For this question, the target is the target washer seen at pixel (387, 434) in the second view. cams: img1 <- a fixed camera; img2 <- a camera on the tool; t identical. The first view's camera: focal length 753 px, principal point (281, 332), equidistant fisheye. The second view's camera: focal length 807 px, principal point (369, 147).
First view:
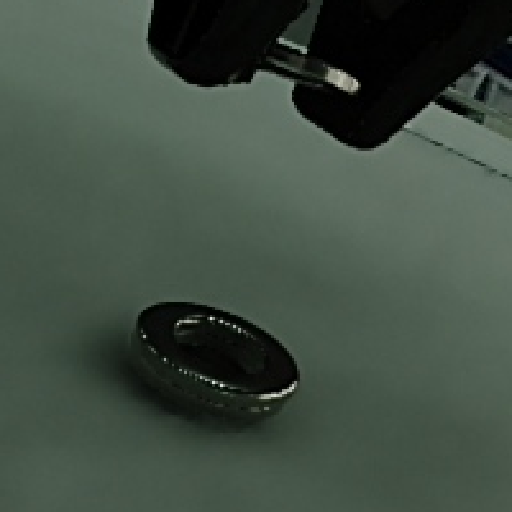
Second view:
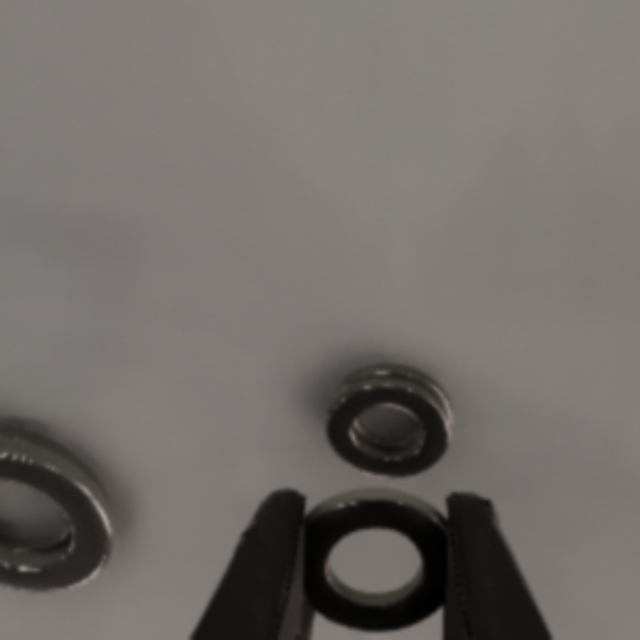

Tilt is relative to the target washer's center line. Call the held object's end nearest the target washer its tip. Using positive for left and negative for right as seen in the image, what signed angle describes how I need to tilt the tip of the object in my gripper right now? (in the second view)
-4°
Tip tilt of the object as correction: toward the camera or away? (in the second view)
As correction, the tip should be tilted 8° toward the camera.
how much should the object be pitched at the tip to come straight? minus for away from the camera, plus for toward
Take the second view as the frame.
+8°
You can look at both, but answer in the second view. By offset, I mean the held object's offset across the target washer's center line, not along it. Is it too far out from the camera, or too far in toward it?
Too far in toward the camera, 11 mm.
